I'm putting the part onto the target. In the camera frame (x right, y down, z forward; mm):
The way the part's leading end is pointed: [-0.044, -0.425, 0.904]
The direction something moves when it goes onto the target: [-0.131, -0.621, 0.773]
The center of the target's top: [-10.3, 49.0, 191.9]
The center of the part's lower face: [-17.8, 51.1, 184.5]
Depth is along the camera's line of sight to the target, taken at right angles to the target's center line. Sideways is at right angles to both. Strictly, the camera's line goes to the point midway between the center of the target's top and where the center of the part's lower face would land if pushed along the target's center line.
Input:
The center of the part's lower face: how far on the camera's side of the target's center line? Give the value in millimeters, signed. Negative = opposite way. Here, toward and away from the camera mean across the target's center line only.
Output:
3.0
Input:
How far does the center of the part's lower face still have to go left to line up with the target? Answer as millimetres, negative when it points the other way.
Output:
-8.3
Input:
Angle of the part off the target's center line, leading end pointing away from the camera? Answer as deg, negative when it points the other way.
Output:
14
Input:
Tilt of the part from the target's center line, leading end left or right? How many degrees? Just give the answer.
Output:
Right, 5°
